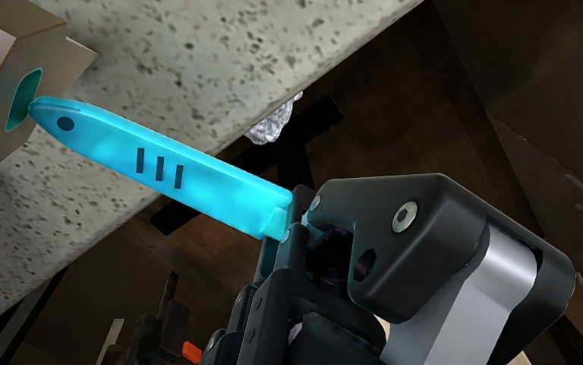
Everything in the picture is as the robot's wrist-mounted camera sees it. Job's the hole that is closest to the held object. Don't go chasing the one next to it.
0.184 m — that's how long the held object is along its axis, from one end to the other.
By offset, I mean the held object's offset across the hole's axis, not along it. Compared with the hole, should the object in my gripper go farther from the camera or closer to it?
It should go farther from the camera.
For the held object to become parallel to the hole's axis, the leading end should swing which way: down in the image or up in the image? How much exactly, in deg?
up, 1 degree
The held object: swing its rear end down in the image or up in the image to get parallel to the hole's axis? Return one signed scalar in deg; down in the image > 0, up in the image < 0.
+1
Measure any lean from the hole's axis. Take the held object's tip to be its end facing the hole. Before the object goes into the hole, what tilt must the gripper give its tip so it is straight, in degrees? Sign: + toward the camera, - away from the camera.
-2°
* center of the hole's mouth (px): (23, 100)
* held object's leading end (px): (31, 103)
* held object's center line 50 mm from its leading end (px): (178, 172)
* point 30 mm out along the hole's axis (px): (116, 144)
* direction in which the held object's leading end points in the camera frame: [-0.83, -0.43, -0.37]
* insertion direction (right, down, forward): [-0.83, -0.44, -0.33]
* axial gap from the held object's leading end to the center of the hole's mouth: 2.8 mm
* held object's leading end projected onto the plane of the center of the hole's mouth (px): (21, 99)
